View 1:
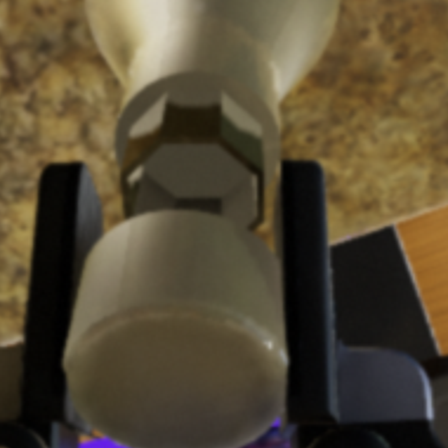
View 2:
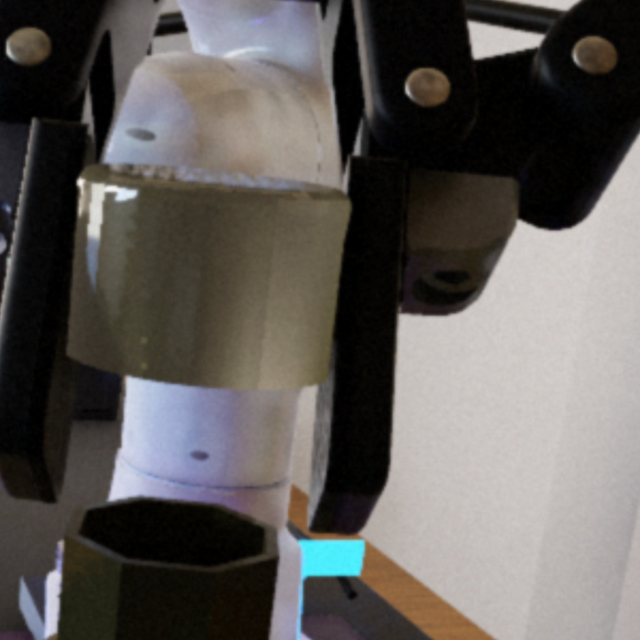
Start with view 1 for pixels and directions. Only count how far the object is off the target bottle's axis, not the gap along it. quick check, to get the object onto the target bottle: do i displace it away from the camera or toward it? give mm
toward the camera, 5.1 mm
